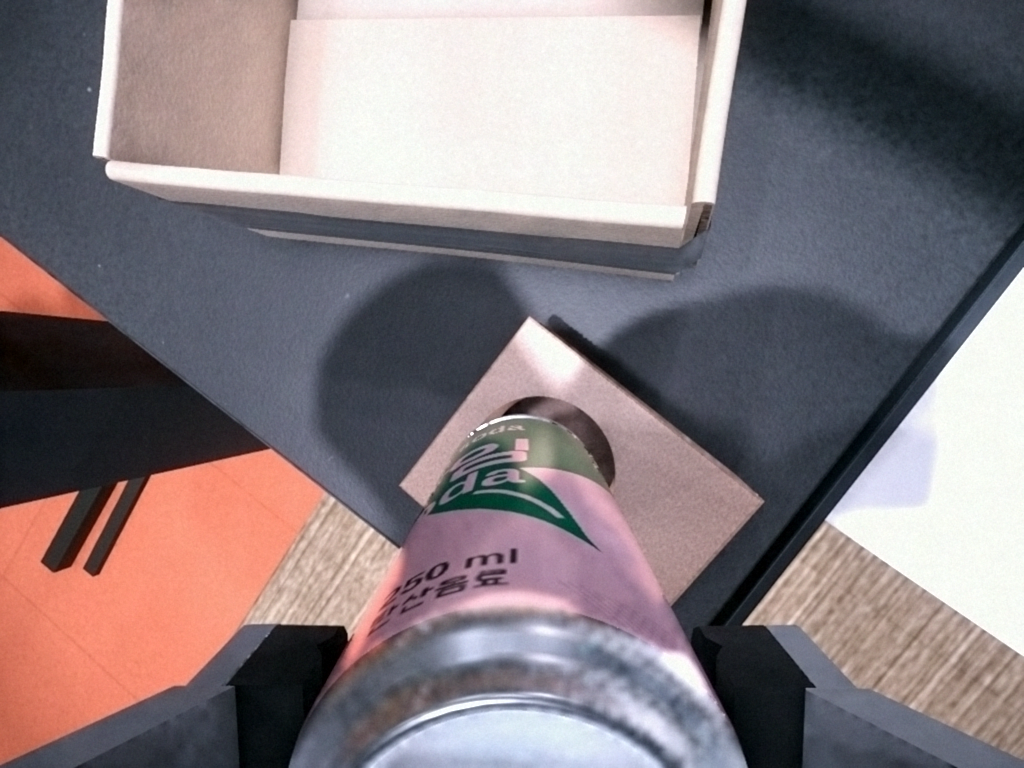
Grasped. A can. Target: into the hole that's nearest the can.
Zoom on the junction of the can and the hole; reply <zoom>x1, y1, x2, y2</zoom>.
<zoom>160, 228, 700, 768</zoom>
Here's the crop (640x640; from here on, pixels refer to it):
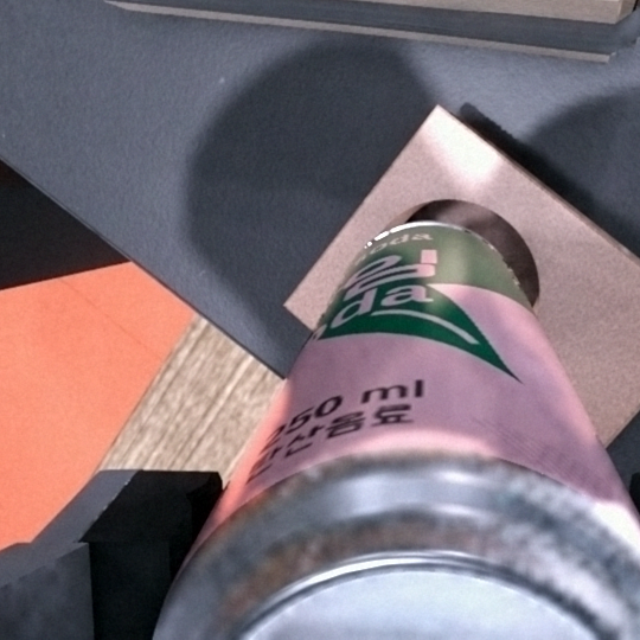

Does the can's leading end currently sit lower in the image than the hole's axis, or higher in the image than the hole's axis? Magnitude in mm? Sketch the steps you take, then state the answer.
Leading end at (428, 310), hole at (449, 288)
Gap along the axis ≈ 14.1 mm
Pushed straight in, it lands at (437, 301)
Its miss has a component of 13.1 px toward the bottom of the picture
Scale that way ≈ 3.29 px/mm
Offset = 13.1 / 3.29 = 4.0 mm
Answer: 4.0 mm lower

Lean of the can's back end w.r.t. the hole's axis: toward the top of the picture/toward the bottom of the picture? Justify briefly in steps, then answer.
Leading end at (428, 310)
50 mm back along its center line: (427, 381)
If it were straight, that would be at (386, 360)
The difference has a component of 19.9 px toward the bottom of the picture
At about 4.78 px/mm, that's 19.9 / 4.78 = 4.2 mm
Its back end leans asin(4.2 / 50) = 5° that way, so its leading end points toward the top of the picture
Answer: down

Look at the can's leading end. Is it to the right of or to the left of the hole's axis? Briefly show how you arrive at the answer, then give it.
Leading end at (428, 310), hole at (449, 288)
Gap along the axis ≈ 14.1 mm
Pushed straight in, it lands at (437, 301)
Its miss has a component of 12.0 px to the left
Scale that way ≈ 3.27 px/mm
Offset = 12.0 / 3.27 = 3.7 mm
Answer: left

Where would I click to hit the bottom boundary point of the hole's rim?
(448, 377)

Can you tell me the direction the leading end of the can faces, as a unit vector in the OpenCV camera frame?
[0.02, -0.11, 0.99]

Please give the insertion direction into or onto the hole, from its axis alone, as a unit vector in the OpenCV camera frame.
[0.19, -0.02, 0.98]
